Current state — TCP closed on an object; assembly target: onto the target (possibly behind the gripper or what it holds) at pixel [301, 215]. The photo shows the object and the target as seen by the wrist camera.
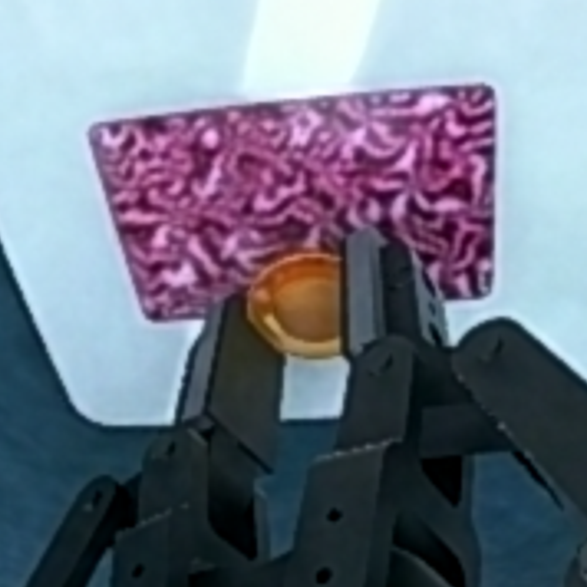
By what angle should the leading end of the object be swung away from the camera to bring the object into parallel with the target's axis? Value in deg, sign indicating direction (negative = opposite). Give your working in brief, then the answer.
Leading end at (315, 297)
10 mm back along its center line: (314, 328)
If it were straight, that would be at (314, 327)
The difference has a component of 0.6 px away from the camera
At about 3.5 px/mm, that's 0.6 / 3.5 = 0.2 mm
Its tail end leans asin(0.2 / 10) = 1° that way, so its leading end points towards the camera
Answer: 1
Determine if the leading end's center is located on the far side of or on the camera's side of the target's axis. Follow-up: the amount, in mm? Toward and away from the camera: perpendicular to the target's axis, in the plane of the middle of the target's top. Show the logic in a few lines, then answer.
Leading end at (315, 297), target at (301, 215)
Gap along the axis ≈ 11.3 mm
Pushed straight on, it lands at (316, 267)
Its miss has a component of 50.6 px away from the camera
Scale that way ≈ 3.56 px/mm
Offset = 50.6 / 3.56 = 14.2 mm
Answer: far side, 14.2 mm
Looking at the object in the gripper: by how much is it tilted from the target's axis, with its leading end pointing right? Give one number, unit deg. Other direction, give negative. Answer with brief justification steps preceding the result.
Leading end at (315, 297)
10 mm back along its center line: (314, 328)
If it were straight, that would be at (314, 327)
The difference has a component of 0.2 px left
At about 4.69 px/mm, that's 0.2 / 4.69 = 0.0 mm
Its tail end leans asin(0.0 / 10) = 0° that way
Answer: 0
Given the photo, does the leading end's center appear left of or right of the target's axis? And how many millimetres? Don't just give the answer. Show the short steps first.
Leading end at (315, 297), target at (301, 215)
Gap along the axis ≈ 11.3 mm
Pushed straight on, it lands at (316, 267)
Its miss has a component of 18.5 px right
Scale that way ≈ 4.36 px/mm
Offset = 18.5 / 4.36 = 4.2 mm
Answer: right, 4.2 mm
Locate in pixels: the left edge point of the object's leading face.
(249, 294)
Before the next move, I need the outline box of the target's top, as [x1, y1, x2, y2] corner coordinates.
[82, 82, 497, 323]
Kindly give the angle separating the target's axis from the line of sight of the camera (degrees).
33°
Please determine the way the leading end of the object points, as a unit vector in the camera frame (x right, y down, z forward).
[0.05, -0.62, 0.78]
